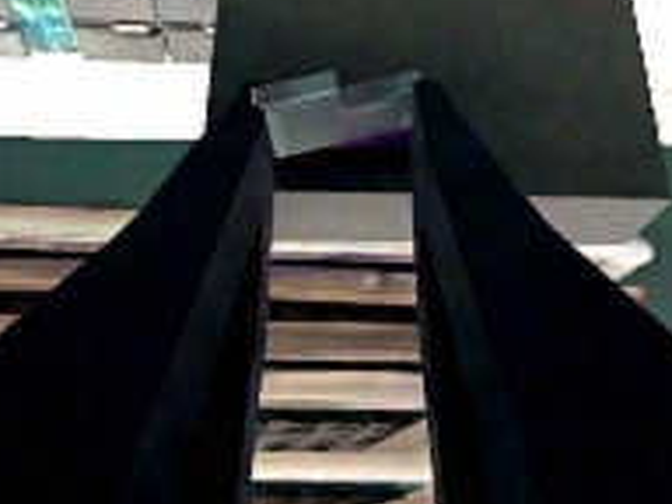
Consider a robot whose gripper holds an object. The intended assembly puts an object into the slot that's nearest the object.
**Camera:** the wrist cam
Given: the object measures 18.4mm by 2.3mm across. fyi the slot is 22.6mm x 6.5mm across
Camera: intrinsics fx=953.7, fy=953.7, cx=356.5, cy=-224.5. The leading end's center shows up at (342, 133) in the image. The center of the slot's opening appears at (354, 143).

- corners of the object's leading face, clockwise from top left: (266, 140), (413, 107), (418, 126), (270, 160)
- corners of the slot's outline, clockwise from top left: (270, 117), (437, 121), (440, 171), (267, 167)
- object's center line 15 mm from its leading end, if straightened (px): (348, 87)
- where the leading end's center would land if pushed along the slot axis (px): (339, 162)
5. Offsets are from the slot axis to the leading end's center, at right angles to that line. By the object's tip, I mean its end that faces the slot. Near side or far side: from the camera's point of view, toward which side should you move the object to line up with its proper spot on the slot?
Far side
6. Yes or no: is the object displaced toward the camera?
Yes
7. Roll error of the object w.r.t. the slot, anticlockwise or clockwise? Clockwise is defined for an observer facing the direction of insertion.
anticlockwise
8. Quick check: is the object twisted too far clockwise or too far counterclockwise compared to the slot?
counterclockwise
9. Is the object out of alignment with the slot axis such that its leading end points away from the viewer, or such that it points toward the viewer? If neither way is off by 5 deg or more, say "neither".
neither
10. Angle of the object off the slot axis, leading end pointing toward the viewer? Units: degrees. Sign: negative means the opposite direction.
-3.9
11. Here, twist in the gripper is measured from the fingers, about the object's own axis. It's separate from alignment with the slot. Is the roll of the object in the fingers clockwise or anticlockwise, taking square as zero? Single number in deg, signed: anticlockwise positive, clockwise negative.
12.2
